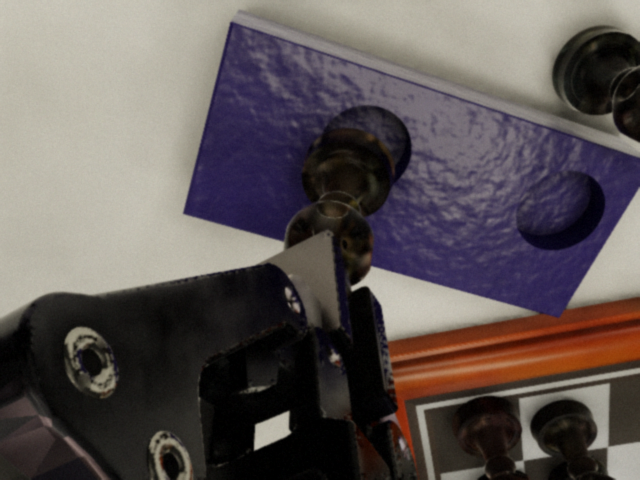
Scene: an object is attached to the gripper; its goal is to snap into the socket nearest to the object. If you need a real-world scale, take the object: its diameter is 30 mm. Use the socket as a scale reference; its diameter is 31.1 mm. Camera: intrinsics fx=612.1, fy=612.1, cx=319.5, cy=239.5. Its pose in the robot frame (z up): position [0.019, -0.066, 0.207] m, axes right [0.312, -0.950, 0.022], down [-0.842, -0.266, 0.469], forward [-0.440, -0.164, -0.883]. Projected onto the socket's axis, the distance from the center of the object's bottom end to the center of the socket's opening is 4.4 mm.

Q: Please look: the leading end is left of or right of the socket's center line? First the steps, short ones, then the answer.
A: Leading end at (349, 168), socket at (364, 151)
Gap along the axis ≈ 4.4 mm
Pushed straight in, it lands at (348, 163)
Its miss has a component of 18.2 px left
Scale that way ≈ 2.99 px/mm
Offset = 18.2 / 2.99 = 6.1 mm
Final answer: Left
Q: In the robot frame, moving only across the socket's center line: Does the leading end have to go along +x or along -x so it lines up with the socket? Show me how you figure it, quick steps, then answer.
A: Move right ≈ 6.1 mm, along [0.52, -0.86, 0.00]
Move farther from the camera ≈ -3.0 mm, along [-0.86, -0.52, 0.00]
x: 6.1 × 0.52 + -3.0 × -0.86 = 5.8 mm
Final answer: +x
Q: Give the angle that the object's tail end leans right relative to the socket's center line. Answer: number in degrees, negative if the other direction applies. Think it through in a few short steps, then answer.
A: Leading end at (349, 168)
30 mm back along its center line: (334, 217)
If it were straight, that would be at (356, 206)
The difference has a component of 23.7 px left
At about 3.46 px/mm, that's 23.7 / 3.46 = 6.8 mm
Its tail end leans asin(6.8 / 30) = 13° that way, so its leading end points right
Final answer: -13
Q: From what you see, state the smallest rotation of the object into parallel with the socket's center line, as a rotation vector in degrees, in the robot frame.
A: [9, 11, 0]
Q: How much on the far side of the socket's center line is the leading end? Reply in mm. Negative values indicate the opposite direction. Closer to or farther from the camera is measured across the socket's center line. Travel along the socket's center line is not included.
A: +3.0
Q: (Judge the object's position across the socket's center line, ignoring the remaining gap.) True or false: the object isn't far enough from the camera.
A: False
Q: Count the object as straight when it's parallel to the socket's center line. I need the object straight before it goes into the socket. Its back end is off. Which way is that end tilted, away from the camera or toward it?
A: Away from the camera.
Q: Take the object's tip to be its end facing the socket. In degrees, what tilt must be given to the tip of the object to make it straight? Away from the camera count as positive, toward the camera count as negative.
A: +4°
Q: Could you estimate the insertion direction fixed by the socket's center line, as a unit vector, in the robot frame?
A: [0.00, 0.00, -1.00]
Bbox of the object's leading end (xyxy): [305, 126, 395, 207]
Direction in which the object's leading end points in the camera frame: [0.18, -0.57, 0.80]
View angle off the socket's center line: 20°
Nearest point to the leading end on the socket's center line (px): (366, 156)
